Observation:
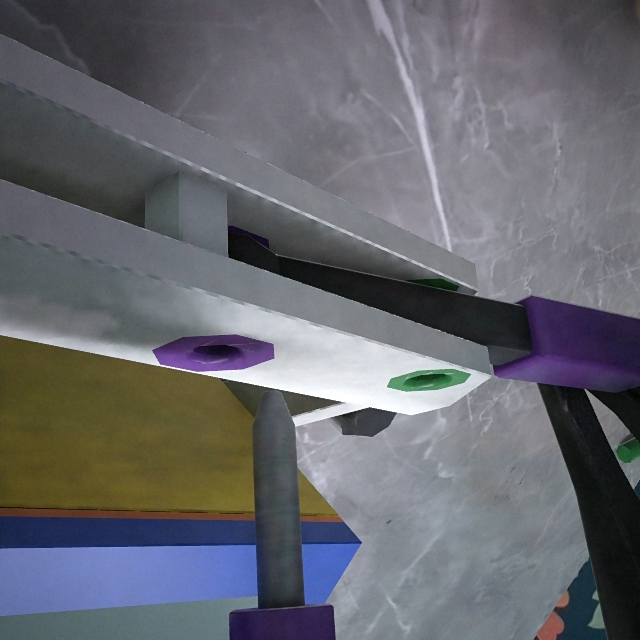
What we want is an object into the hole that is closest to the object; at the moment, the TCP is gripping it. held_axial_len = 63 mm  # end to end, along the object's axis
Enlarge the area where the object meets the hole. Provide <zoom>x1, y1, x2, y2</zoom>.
<zoom>110, 210, 440, 540</zoom>
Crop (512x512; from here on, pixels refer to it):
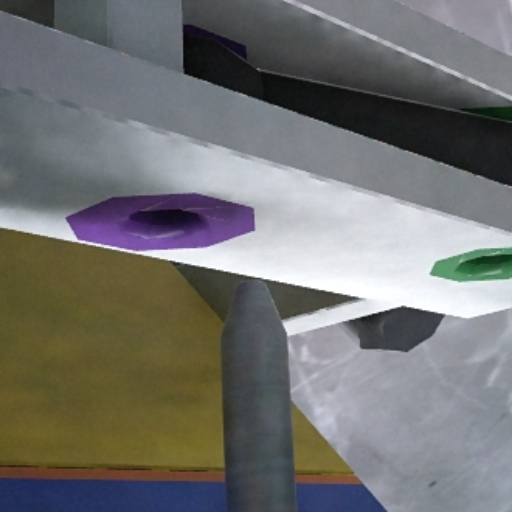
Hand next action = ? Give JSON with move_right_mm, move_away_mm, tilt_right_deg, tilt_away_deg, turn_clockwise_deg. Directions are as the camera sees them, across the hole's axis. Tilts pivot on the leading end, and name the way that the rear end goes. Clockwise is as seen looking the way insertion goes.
{"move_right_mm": -7.8, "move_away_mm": 2.4, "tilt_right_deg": 0, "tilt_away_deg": -1, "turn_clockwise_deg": 0}
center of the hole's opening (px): [163, 223]
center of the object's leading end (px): [251, 281]
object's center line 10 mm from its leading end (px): [256, 393]
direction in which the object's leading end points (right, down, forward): [-0.06, -0.94, 0.33]
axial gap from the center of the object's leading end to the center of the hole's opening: 6.5 mm
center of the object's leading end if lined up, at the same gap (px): [164, 292]
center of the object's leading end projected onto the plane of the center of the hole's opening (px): [248, 213]
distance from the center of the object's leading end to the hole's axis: 8.2 mm
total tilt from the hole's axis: 0.7°
